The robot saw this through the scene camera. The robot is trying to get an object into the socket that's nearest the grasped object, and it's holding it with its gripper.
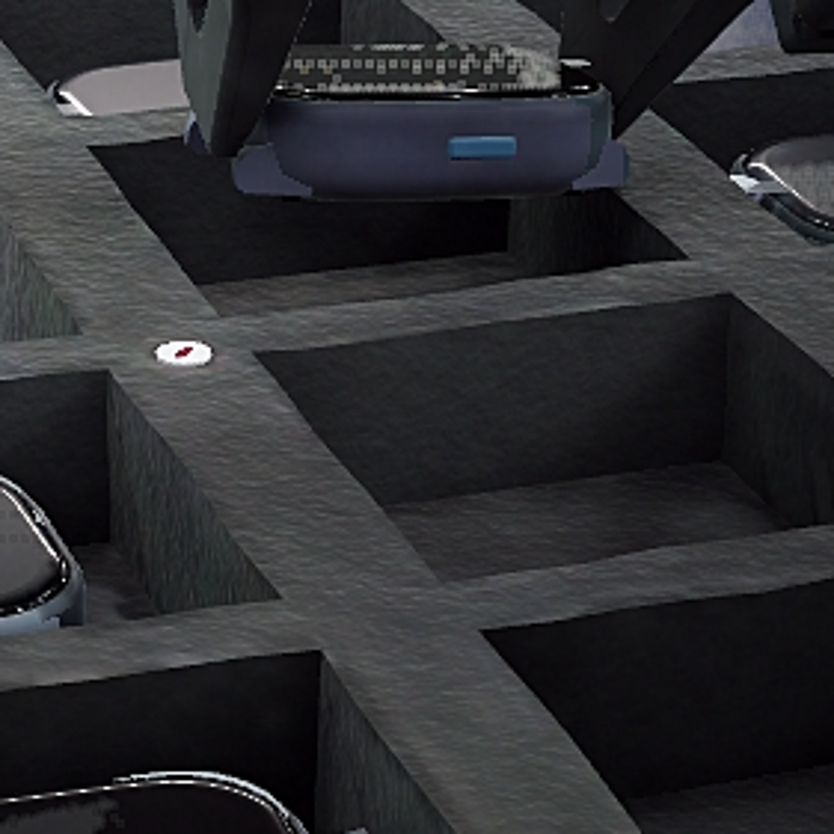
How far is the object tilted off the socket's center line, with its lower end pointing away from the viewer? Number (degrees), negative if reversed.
-10
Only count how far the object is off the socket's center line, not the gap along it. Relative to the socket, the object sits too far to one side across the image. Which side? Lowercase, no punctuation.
right
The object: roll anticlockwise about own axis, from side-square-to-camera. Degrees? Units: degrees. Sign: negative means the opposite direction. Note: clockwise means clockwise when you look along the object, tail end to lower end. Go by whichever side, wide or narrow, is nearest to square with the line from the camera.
17
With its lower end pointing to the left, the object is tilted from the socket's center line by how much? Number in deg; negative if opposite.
1
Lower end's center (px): (402, 183)
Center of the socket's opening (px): (376, 202)
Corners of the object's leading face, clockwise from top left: (215, 161), (515, 155), (598, 206), (279, 213)
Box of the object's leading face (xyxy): [215, 155, 598, 213]
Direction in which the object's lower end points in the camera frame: [-0.02, 0.96, 0.27]
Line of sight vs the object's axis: 79°
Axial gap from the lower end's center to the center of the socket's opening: 0.27 cm
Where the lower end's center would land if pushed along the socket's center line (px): (401, 204)
